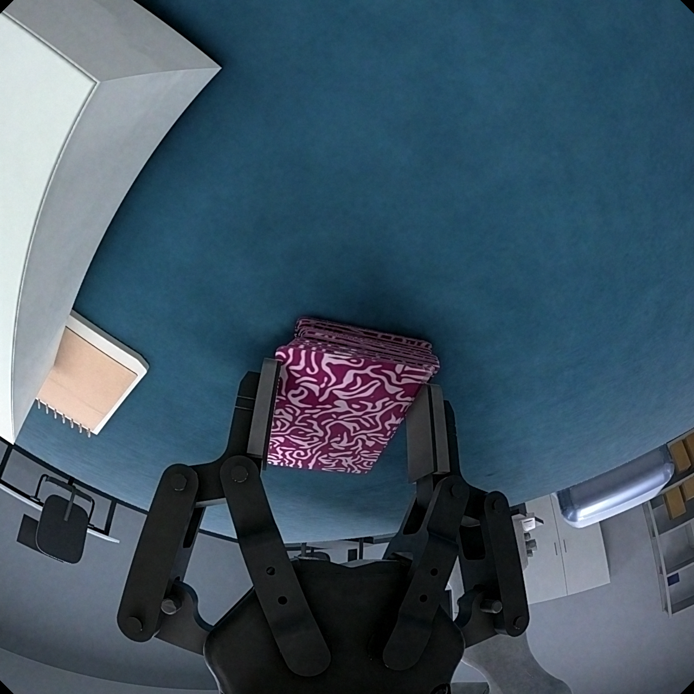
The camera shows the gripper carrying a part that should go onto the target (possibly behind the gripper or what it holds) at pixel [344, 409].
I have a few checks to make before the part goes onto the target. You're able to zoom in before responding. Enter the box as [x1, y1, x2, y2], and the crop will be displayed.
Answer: [170, 200, 520, 550]
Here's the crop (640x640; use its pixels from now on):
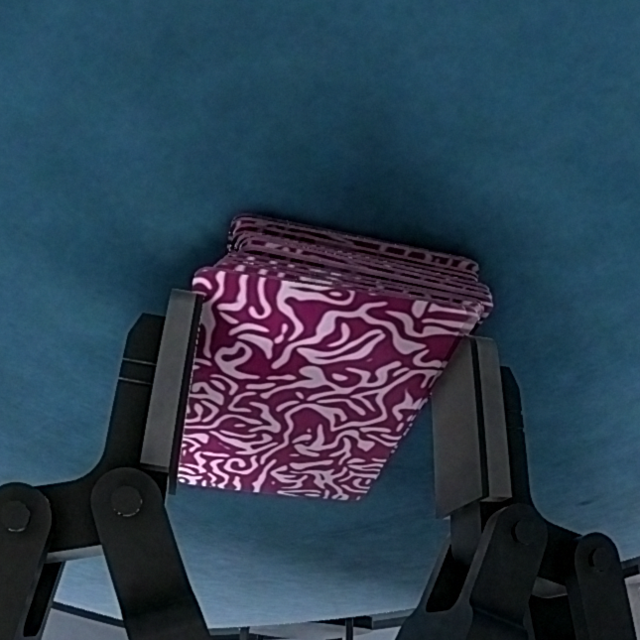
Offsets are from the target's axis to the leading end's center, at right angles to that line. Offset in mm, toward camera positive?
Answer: 1.2 mm
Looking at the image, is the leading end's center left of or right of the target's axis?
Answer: Left
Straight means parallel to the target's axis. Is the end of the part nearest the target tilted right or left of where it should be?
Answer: left
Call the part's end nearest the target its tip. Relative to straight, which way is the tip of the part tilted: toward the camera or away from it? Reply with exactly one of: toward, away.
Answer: away
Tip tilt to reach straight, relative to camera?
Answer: 6° toward the camera.
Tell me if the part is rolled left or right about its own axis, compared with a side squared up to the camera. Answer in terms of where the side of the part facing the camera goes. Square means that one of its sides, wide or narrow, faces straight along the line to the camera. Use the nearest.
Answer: Right
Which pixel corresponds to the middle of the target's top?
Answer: [318, 382]
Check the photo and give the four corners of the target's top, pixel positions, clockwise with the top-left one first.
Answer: [238, 245], [500, 300], [367, 462], [190, 435]
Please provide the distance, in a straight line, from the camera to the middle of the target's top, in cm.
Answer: 15.7 cm
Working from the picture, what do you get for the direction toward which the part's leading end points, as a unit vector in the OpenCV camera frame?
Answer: [-0.02, -0.66, 0.75]
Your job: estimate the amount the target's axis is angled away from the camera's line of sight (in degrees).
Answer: 58
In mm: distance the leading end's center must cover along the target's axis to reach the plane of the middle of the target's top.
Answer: 6.3 mm
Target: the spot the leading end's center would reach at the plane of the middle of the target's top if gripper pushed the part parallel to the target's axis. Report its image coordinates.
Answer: [308, 380]
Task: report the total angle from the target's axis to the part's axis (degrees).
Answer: 7
